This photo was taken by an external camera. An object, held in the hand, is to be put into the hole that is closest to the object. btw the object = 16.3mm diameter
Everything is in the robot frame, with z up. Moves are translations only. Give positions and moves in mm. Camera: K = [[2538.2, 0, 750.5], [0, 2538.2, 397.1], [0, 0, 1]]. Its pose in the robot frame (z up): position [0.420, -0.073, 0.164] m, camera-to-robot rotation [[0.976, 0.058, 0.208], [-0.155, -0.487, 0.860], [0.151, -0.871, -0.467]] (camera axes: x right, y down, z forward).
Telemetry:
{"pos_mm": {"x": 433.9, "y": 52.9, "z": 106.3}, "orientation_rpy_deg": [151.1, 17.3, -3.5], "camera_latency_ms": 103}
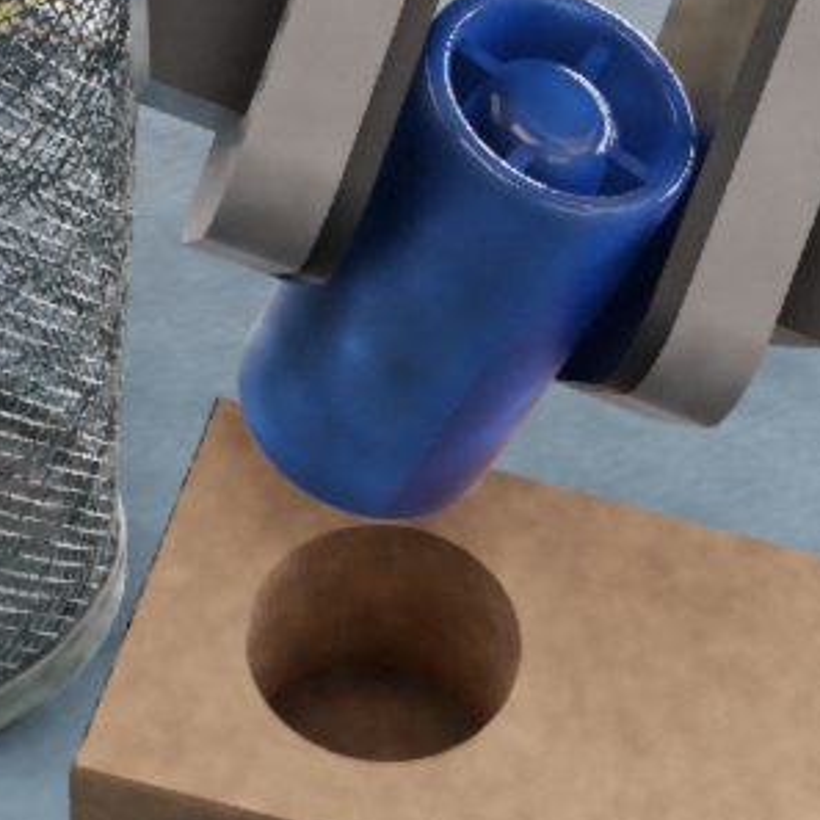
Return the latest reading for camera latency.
103 ms
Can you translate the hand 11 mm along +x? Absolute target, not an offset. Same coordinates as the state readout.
{"x": 444.9, "y": 52.9, "z": 106.3}
